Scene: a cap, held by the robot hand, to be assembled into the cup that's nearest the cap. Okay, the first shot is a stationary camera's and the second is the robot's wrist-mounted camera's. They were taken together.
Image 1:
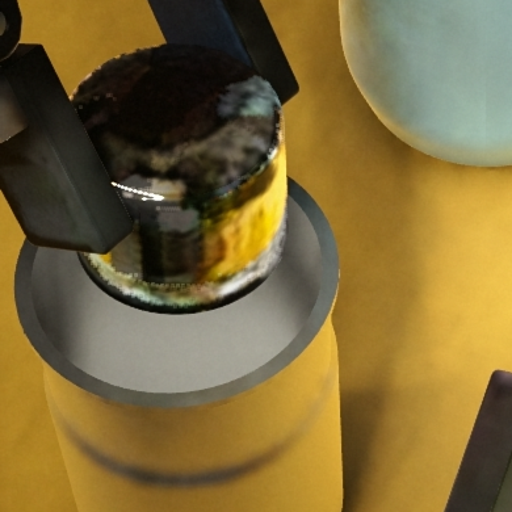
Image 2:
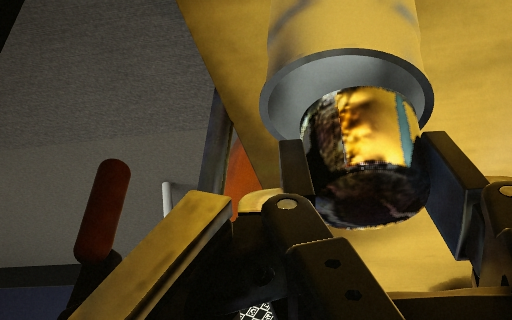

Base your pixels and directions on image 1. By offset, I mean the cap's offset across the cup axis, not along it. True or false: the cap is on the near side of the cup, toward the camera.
False
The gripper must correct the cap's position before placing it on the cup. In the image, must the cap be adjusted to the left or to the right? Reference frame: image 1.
To the left
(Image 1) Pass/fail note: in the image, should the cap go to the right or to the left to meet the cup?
To the left
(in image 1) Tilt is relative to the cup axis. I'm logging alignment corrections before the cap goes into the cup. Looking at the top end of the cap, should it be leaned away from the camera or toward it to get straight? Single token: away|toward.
toward
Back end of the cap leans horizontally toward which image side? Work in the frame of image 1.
Right
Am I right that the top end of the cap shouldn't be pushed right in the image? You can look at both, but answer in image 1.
Yes
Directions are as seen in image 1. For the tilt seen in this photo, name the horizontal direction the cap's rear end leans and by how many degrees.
Right, 2°
